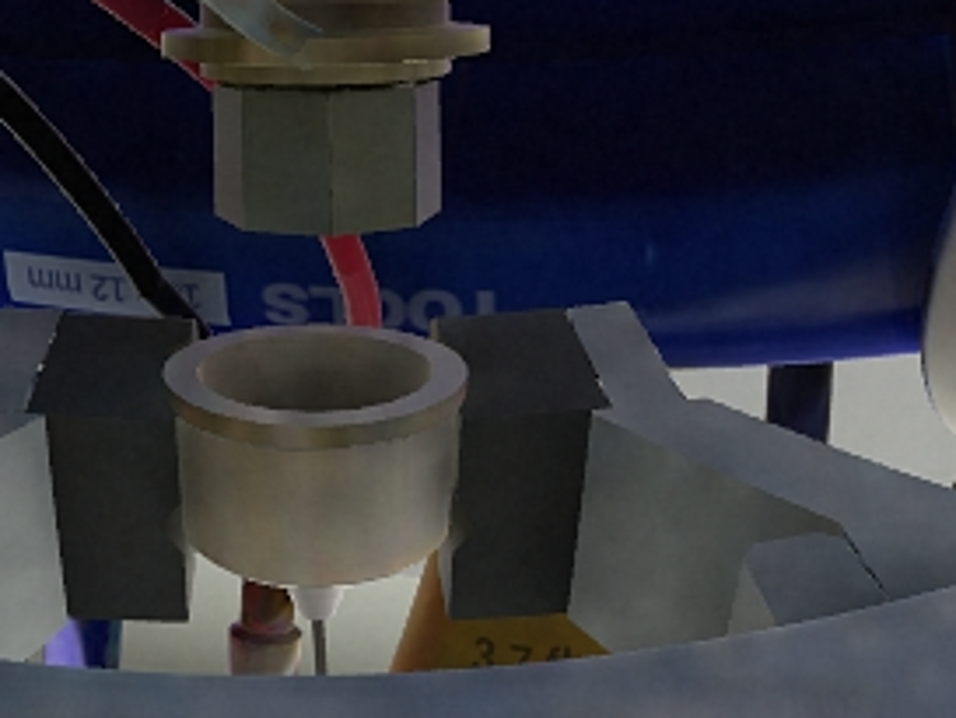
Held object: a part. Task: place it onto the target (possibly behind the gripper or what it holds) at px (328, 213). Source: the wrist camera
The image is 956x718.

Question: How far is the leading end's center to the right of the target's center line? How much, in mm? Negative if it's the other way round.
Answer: -1.0
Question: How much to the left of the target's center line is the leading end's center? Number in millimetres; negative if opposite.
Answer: 1.0
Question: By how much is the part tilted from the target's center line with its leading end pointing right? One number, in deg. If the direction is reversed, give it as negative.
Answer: 1
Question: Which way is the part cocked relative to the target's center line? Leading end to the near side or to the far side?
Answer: Near side
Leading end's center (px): (315, 369)
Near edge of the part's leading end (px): (315, 426)
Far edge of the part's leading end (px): (315, 324)
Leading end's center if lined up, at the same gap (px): (331, 383)
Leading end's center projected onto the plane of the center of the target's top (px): (312, 204)
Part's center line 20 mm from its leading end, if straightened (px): (320, 624)
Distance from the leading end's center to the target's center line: 3.1 mm
